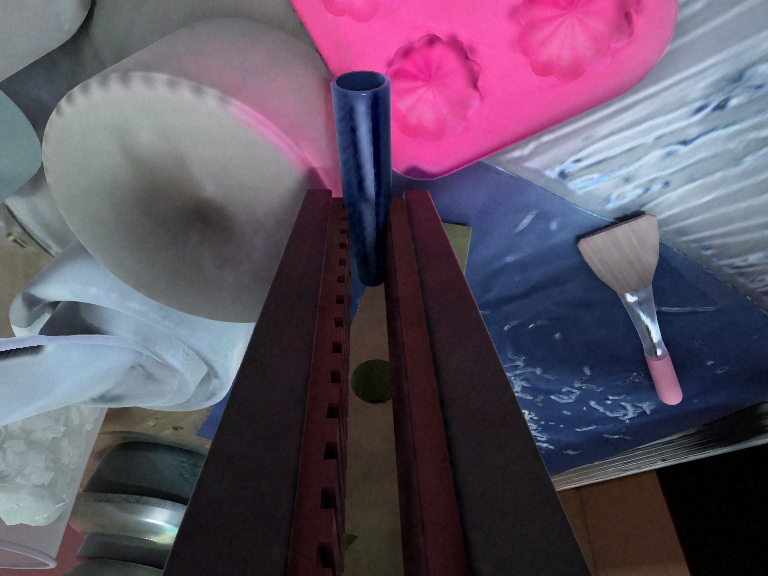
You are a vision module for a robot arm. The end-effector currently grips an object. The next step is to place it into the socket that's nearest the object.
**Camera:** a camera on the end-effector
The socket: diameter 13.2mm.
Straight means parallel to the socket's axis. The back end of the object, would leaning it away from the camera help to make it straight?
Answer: Yes

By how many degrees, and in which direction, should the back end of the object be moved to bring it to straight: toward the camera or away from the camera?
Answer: 2°, away from the camera

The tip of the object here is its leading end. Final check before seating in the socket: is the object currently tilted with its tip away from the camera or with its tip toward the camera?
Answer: It is tilted with its tip 2° away from the camera.

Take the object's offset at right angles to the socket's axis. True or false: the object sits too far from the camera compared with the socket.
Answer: True

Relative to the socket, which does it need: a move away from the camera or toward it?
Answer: toward
